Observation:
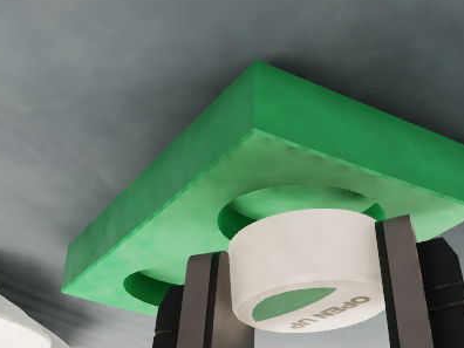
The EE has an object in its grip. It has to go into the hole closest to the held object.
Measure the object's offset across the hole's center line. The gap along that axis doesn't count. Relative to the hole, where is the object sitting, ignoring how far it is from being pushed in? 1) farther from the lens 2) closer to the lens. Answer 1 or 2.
2
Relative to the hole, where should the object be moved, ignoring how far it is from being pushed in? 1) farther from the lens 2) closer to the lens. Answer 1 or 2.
1
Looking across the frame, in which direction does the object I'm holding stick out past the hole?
To the right.
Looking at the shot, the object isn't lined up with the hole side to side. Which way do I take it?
Left
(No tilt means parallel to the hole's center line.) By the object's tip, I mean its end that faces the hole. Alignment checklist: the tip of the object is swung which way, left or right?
left
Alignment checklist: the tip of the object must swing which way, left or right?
right
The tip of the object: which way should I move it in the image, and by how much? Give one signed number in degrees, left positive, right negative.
-4.6°
